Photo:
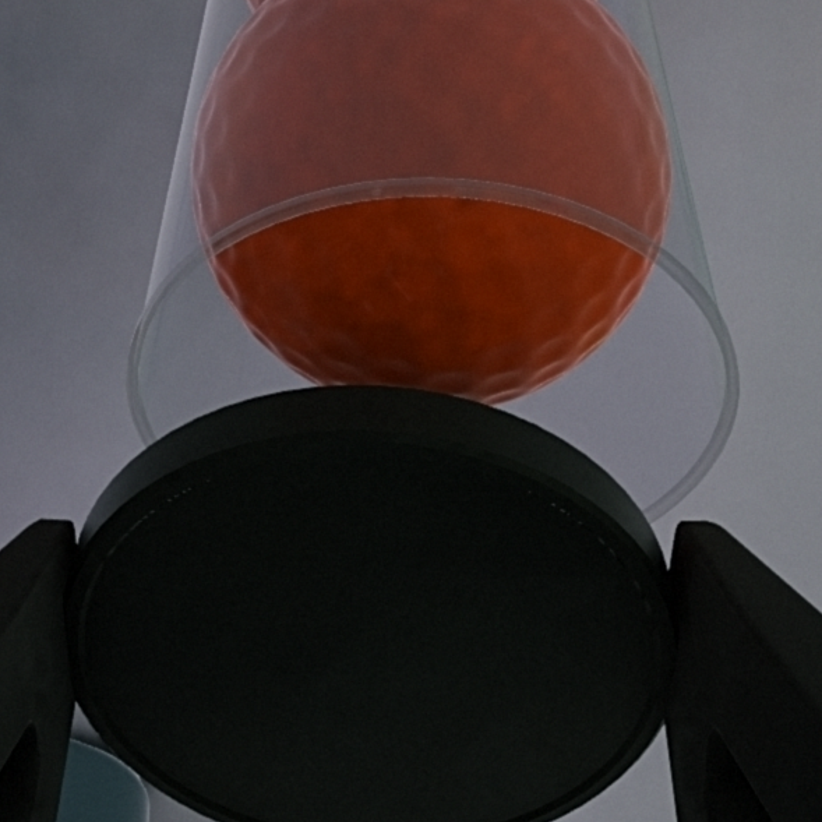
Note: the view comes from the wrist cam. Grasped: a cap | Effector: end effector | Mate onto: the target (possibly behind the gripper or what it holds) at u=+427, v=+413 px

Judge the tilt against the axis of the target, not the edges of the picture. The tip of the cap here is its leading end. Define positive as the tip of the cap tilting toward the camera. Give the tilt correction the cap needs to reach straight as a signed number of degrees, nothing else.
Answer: 10

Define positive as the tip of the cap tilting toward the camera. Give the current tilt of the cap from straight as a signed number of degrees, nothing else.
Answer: -10

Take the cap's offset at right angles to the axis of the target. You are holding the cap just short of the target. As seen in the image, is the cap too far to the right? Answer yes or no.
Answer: No

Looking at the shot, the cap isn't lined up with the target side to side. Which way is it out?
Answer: Left

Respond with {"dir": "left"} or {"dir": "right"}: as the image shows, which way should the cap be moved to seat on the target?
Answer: {"dir": "right"}

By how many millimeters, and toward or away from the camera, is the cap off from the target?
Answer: 15.5 mm away from the camera.

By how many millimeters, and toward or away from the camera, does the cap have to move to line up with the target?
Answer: 15.5 mm toward the camera.

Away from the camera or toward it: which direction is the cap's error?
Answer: Away from the camera.
